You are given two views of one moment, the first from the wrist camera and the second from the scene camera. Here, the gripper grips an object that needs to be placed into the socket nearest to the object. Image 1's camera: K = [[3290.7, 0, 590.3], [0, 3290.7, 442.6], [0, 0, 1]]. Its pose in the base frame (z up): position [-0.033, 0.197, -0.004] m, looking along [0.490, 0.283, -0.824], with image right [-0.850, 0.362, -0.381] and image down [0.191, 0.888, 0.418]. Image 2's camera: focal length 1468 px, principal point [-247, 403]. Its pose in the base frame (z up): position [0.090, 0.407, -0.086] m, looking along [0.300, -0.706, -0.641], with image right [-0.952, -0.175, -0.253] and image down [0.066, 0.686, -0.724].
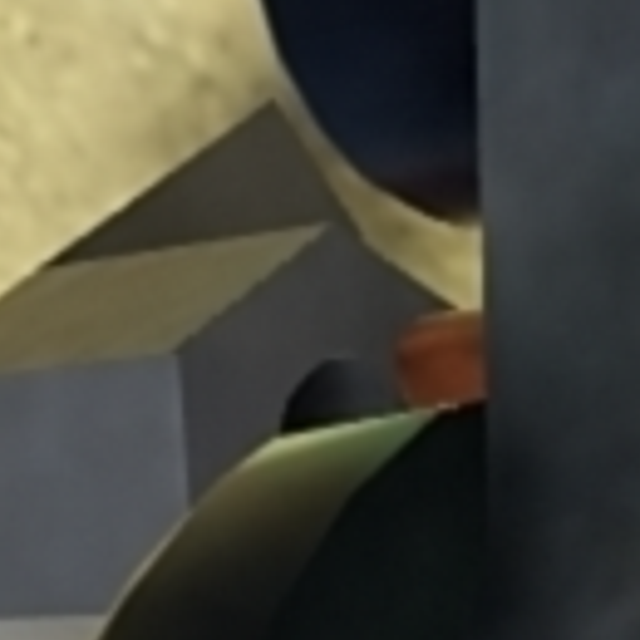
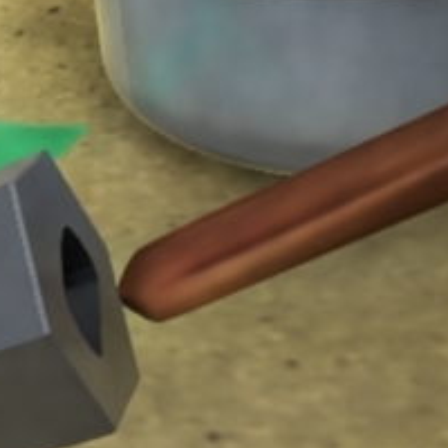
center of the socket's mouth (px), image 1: [357, 470]
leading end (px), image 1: [416, 392]
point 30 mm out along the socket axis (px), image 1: [636, 450]
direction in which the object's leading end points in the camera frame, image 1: [-0.62, 0.05, 0.78]
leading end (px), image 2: [121, 297]
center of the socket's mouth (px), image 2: [81, 286]
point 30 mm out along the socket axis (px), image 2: [329, 200]
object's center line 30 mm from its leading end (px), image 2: [356, 191]
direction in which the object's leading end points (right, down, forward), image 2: [-0.78, 0.37, 0.50]
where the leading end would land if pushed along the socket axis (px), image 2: [101, 303]
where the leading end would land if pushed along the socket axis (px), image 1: [394, 394]
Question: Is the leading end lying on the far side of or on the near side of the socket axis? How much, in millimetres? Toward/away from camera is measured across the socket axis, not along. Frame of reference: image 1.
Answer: far side, 4.2 mm
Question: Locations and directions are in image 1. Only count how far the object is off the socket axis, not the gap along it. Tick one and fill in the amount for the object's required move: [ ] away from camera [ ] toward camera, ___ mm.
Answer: Toward camera, 4.2 mm
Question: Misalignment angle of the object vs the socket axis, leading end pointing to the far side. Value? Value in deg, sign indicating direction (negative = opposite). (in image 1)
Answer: 6
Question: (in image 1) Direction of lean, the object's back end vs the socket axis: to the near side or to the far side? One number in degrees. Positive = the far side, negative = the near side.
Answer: -6
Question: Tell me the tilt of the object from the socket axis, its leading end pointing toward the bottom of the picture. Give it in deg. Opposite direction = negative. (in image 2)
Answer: 5
